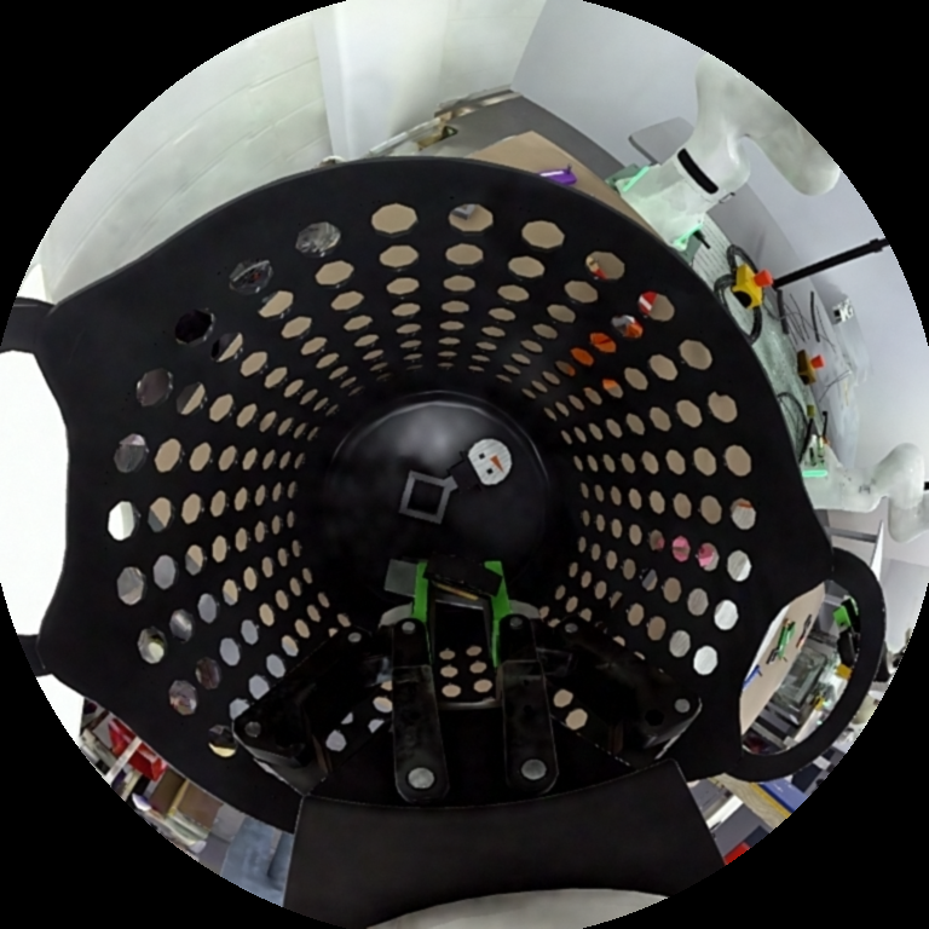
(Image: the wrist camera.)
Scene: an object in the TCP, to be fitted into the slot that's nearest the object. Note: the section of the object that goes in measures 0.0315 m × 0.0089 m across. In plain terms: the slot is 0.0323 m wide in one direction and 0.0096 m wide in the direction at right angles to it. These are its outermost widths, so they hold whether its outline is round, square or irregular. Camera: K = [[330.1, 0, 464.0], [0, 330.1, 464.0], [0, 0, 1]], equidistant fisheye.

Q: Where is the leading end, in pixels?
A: (458, 586)
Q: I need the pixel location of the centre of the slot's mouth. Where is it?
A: (459, 587)
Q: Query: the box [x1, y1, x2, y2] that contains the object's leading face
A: [431, 570, 485, 602]
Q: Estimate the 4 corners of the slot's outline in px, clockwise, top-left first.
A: (431, 573), (490, 583), (487, 600), (427, 590)
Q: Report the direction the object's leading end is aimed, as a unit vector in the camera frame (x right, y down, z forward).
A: [-0.05, 0.44, 0.90]
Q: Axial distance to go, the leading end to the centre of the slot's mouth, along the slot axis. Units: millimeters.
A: Can't tell exactly from nearly end-on: about 0 to 15 mm. A side view would settle it.
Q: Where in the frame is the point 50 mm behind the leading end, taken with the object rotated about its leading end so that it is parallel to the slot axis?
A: (462, 577)
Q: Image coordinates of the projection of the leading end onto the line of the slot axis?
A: (459, 586)
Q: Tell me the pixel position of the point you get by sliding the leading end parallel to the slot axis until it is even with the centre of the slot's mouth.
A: (458, 587)
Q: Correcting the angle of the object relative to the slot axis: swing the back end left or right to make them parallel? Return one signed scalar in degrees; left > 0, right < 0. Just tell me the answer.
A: 1
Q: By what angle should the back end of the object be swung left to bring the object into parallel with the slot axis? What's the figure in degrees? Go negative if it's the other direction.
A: 1
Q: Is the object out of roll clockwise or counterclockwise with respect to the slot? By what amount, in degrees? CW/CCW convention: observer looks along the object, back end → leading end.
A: clockwise, 10°
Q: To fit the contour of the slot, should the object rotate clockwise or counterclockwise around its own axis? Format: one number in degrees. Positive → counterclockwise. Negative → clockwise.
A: 10
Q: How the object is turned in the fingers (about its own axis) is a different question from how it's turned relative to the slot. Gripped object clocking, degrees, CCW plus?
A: -22°
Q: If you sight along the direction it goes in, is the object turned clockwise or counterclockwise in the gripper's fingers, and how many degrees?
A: Clockwise, 22 degrees
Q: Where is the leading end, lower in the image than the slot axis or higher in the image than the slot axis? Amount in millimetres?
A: 0 mm
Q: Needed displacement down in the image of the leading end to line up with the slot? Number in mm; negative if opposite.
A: 0
